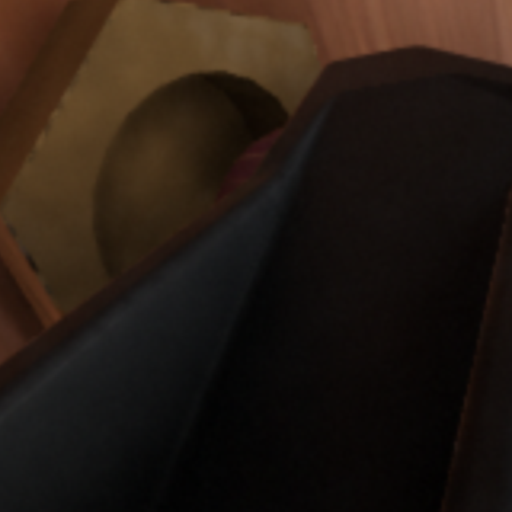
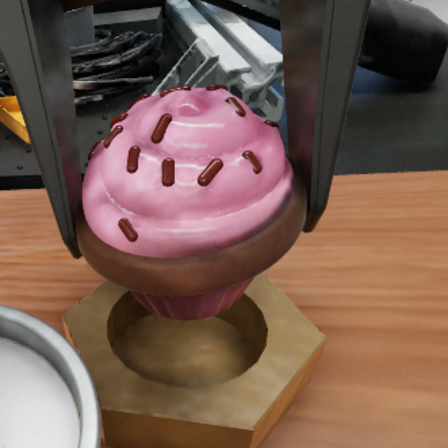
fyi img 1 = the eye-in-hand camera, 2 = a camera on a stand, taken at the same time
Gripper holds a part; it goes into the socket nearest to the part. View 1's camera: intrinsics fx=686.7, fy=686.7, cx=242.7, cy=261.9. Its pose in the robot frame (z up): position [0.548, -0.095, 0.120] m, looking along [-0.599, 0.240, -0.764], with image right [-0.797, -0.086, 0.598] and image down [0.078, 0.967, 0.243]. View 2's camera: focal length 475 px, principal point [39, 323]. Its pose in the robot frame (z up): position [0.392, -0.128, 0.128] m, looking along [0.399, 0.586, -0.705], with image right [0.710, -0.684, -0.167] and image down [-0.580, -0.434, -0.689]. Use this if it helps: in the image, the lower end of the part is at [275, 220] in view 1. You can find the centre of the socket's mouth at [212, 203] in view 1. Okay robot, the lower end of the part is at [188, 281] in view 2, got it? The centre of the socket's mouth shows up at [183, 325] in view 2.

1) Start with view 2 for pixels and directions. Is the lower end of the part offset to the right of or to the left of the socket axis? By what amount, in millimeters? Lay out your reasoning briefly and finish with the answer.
Leading end at [188, 281], socket at [183, 325]
Gap along the axis ≈ 17.6 mm
Pushed straight in, it lands at [185, 325]
Its miss has a component of 1.4 px to the right
Scale that way ≈ 3.52 px/mm
Offset = 1.4 / 3.52 = 0.4 mm
So: 0.4 mm right

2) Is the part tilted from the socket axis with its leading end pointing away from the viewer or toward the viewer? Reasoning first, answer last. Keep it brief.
If it were straight, the part would be seen about 49° from end-on
It's seen about 44° from end-on
Its tail end leans 49 - 44 = 5° toward the viewer, so its leading end points away from the viewer
So: Away

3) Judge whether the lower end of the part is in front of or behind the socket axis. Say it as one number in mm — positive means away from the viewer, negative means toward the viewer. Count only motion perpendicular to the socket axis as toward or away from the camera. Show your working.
View 2: leading end at [188, 281], socket at [183, 325]
View 1: leading end at [275, 220], socket at [212, 203]
Let g be the gap along the axis, d the offset away from view 2's camera, and s the offset to the right in view 2
s ≈ 0.4 mm
In view 2 it looks 11.9 mm out along the axis: 0.69 g + 0.72 d = 11.9
In view 1 it looks 10.3 mm out along the axis: 0.59 g - 0.55 d - 0.59 s = 10.3
Solving: g = 17.6 mm, d = -0.3 mm
So: -0.3
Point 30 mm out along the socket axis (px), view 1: [329, 240]
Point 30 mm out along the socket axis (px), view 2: [189, 243]
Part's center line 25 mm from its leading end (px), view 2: [182, 206]
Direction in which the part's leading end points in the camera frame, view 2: [0.28, 0.63, 0.72]
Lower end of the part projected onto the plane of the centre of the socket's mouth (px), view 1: [212, 201]

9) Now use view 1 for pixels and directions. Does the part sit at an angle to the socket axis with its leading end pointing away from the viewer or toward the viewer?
Toward
